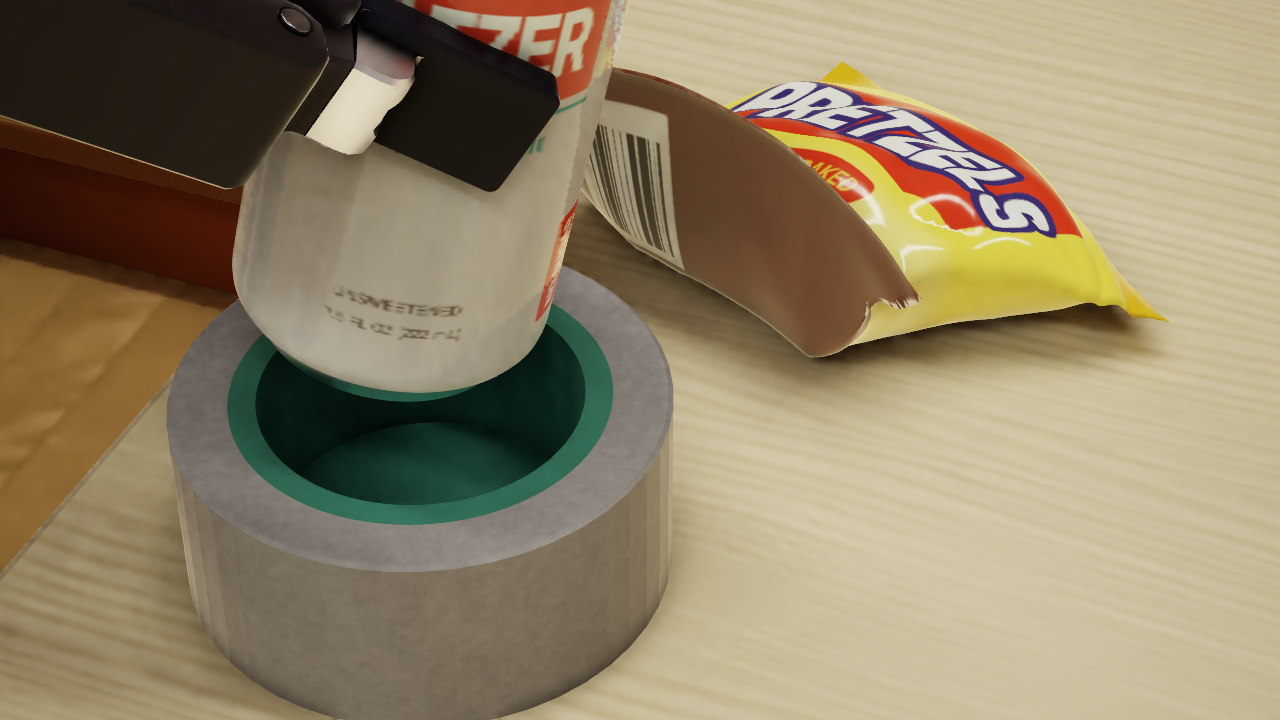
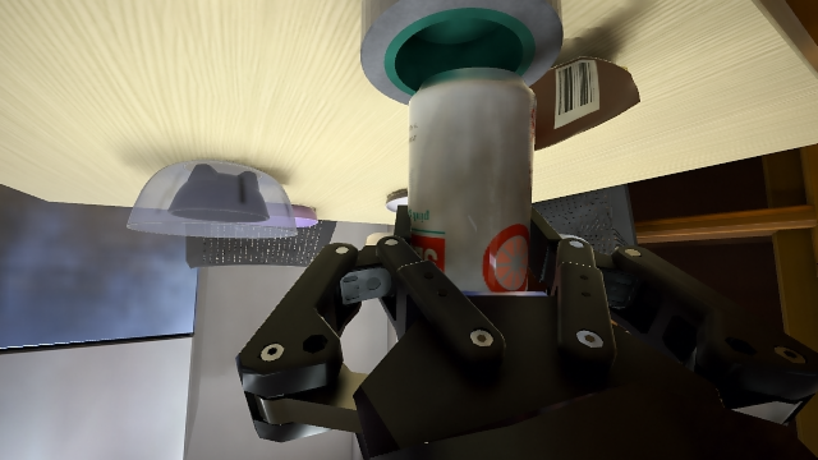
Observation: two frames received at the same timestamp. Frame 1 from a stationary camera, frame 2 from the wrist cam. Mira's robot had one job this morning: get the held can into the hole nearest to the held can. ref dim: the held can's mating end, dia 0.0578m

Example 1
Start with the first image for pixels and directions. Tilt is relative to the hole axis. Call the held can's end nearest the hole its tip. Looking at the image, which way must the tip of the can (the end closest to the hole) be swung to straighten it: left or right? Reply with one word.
right
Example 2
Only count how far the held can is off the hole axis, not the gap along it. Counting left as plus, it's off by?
6 mm
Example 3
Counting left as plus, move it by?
-6 mm
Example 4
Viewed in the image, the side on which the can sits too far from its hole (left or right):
Left
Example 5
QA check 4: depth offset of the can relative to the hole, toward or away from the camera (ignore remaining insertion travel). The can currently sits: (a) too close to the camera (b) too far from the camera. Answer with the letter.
b
